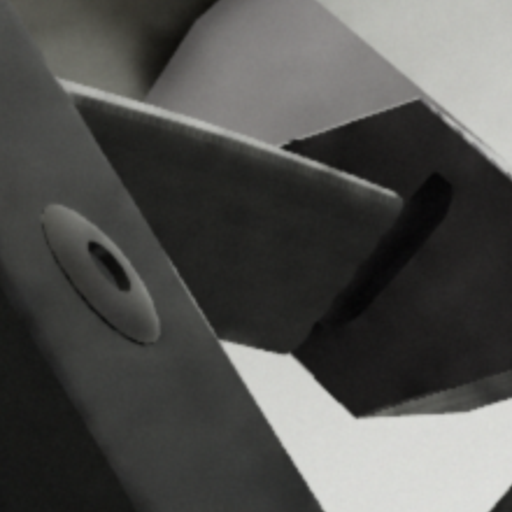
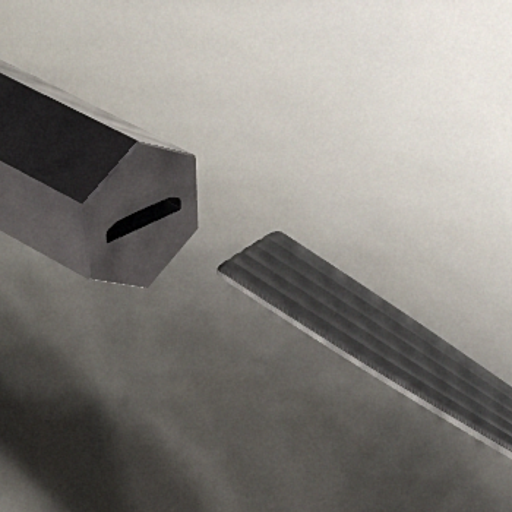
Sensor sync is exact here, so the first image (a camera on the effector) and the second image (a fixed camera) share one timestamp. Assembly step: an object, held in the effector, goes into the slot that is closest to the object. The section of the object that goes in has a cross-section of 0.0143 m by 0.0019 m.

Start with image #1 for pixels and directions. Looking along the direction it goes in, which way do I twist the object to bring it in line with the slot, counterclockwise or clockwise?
Twist it 3° clockwise.
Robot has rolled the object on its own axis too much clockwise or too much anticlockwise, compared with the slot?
anticlockwise
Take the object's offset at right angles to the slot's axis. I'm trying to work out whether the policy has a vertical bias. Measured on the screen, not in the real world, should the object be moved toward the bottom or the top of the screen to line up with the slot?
Top
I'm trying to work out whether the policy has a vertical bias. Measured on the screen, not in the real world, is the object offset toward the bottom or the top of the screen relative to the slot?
Bottom
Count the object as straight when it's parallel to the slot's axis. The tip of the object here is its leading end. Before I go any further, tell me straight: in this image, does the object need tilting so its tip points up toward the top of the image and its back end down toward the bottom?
Yes
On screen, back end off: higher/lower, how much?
Higher, 4°
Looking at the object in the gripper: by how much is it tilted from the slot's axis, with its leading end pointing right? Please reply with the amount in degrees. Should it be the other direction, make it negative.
11
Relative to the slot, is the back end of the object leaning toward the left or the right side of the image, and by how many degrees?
Toward the left side, 11 degrees
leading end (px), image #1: x=346, y=277
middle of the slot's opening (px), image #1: x=386, y=255
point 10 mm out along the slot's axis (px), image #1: x=363, y=247
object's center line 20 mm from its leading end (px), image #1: x=228, y=239
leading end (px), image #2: x=245, y=249
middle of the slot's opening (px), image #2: x=143, y=217
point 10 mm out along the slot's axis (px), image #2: x=187, y=240
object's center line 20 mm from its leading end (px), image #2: x=344, y=314
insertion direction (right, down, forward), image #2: [-0.77, -0.40, 0.49]
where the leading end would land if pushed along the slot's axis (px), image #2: x=150, y=200
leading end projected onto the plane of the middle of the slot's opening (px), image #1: x=397, y=290
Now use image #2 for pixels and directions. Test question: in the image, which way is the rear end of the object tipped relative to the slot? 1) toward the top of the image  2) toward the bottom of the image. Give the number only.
2
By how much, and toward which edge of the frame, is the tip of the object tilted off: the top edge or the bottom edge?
5° toward the top edge
